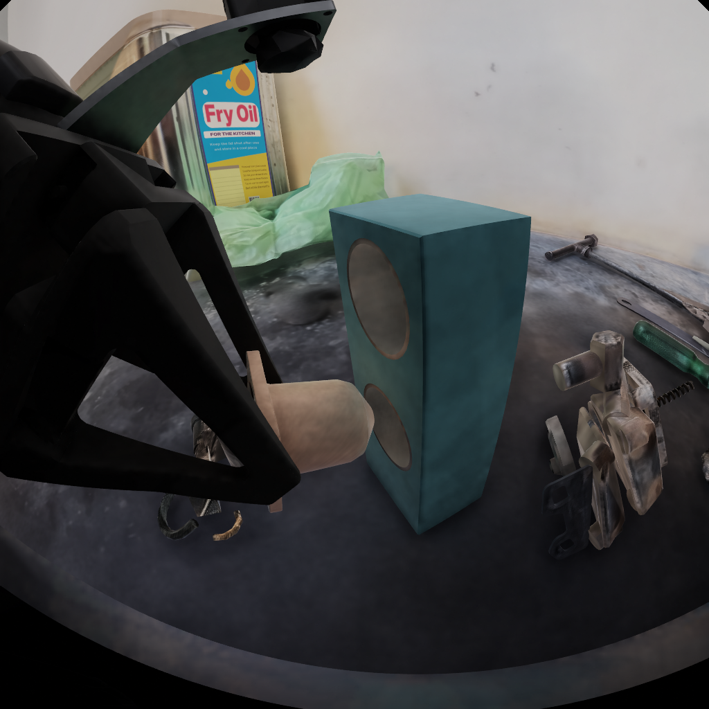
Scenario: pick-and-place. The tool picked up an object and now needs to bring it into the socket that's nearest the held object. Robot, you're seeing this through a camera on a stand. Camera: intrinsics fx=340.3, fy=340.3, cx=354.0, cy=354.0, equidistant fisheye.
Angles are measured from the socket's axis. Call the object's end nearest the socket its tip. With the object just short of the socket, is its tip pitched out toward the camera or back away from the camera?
Back away from the camera
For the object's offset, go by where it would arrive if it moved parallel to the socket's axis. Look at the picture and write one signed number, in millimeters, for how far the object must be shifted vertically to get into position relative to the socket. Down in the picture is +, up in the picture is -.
+6.6 mm
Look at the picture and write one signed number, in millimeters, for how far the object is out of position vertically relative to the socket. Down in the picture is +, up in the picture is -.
-6.6 mm
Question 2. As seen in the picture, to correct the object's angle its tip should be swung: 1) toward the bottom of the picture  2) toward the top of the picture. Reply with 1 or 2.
2
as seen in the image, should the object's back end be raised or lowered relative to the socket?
it should be lowered.
